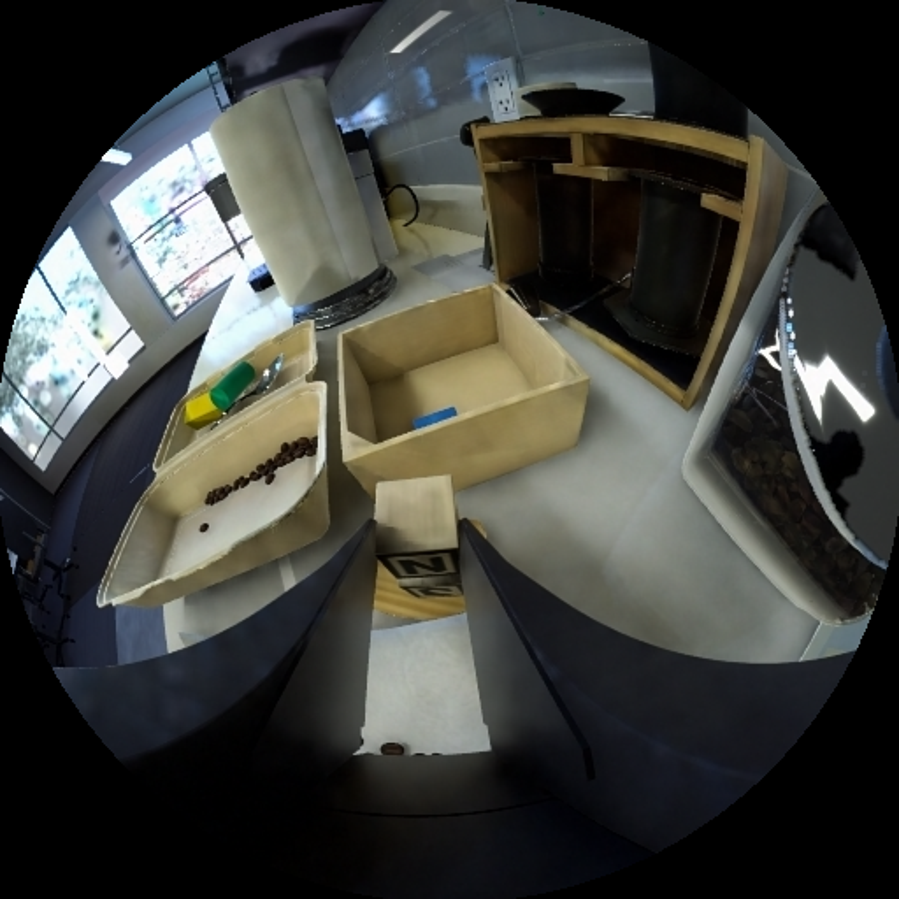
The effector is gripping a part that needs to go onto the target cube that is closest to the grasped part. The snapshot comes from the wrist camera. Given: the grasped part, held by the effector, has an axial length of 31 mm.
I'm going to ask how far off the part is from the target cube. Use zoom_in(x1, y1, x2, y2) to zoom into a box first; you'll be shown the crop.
zoom_in(360, 440, 540, 620)
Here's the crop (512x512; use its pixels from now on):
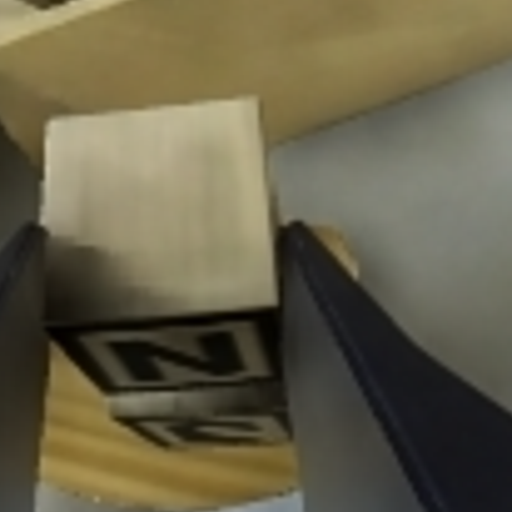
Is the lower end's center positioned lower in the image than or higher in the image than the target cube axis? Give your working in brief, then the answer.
Lower end at [193, 298], target cube at [194, 324]
Gap along the axis ≈ 5.2 mm
Pushed straight on, it lands at [201, 308]
Its miss has a component of 15.9 px toward the top of the picture
Scale that way ≈ 6.02 px/mm
Offset = 15.9 / 6.02 = 2.6 mm
=> higher
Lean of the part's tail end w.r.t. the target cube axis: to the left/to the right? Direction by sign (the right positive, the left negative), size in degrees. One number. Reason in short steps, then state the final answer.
Lower end at [193, 298]
30 mm back along its center line: [156, 207]
If it were straight, that would be at [134, 222]
The difference has a component of 21.5 px to the right
At about 7.72 px/mm, that's 21.5 / 7.72 = 2.8 mm
Its tail end leans asin(2.8 / 30) = 5° that way, so its lower end points to the left
=> +5
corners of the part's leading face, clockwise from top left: [102, 221], [279, 203], [297, 381], [101, 397]
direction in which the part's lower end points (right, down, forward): [0.09, 0.63, 0.77]
